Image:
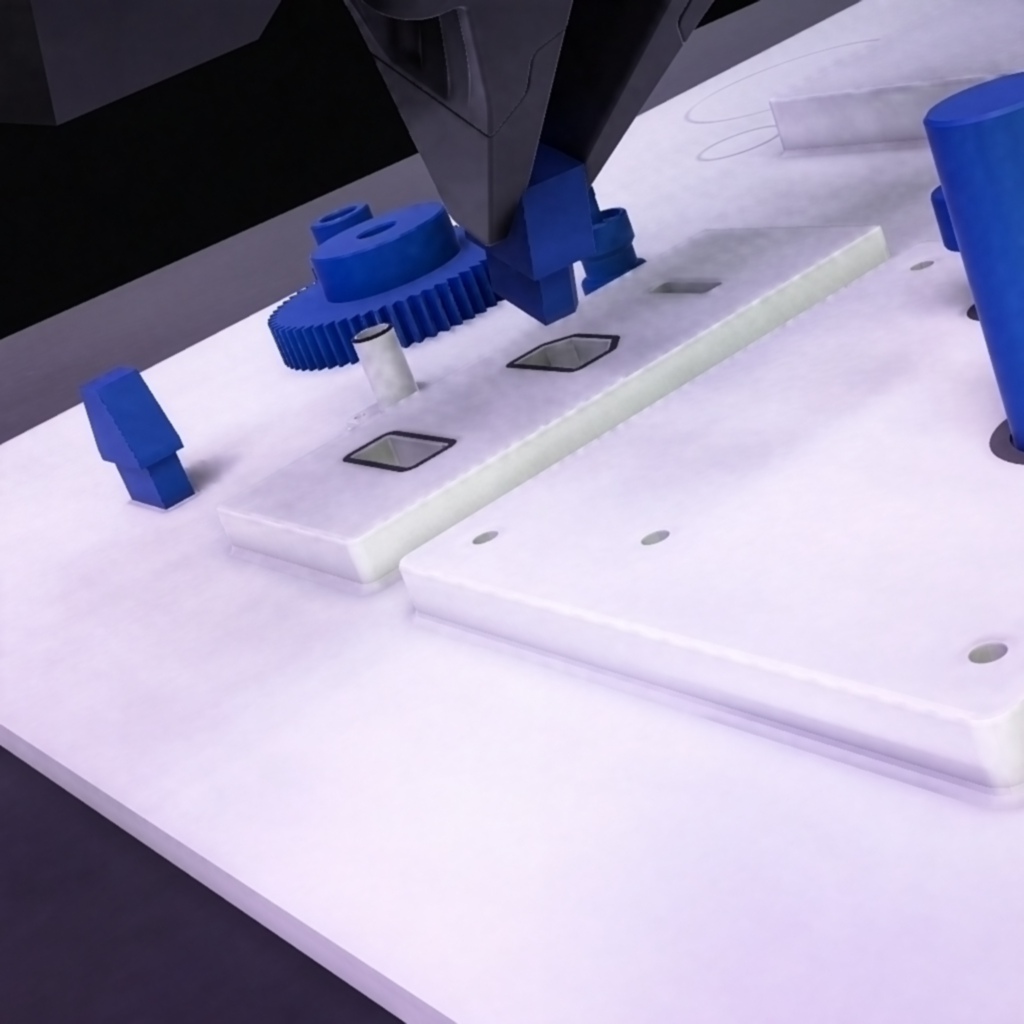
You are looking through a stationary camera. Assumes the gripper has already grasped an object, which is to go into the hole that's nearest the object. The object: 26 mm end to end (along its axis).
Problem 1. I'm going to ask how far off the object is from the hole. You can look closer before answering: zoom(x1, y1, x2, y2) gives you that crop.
zoom(430, 100, 750, 420)
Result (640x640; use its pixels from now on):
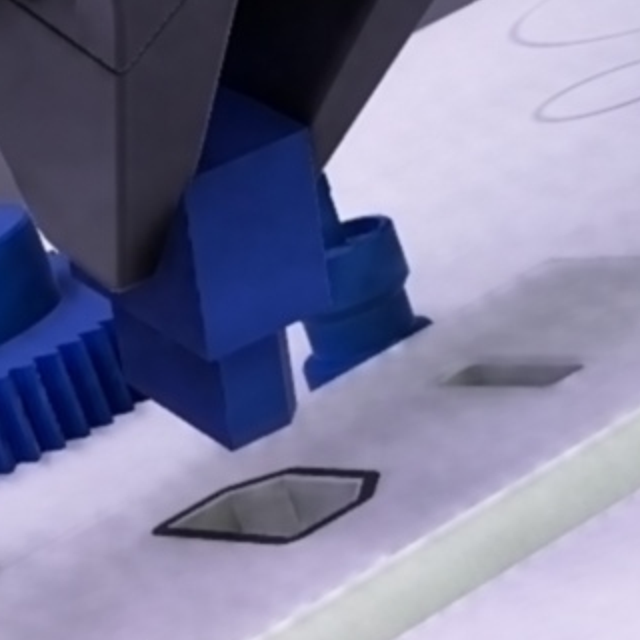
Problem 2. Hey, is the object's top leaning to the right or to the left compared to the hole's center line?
Right
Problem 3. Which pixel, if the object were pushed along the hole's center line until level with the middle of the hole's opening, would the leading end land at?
(264, 527)
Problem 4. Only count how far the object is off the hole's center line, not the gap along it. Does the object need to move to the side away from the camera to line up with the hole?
Yes
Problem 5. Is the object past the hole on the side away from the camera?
No
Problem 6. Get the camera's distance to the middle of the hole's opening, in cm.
31.9 cm
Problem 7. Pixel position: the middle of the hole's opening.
(276, 503)
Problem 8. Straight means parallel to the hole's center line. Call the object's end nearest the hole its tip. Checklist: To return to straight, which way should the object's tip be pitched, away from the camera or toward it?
The tip should be pitched 16° toward the camera.
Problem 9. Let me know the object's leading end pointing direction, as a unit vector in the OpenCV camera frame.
[0.14, 0.80, 0.59]
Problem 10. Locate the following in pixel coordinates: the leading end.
(216, 398)
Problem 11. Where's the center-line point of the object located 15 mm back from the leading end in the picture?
(191, 239)
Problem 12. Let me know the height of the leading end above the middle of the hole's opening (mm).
12 mm
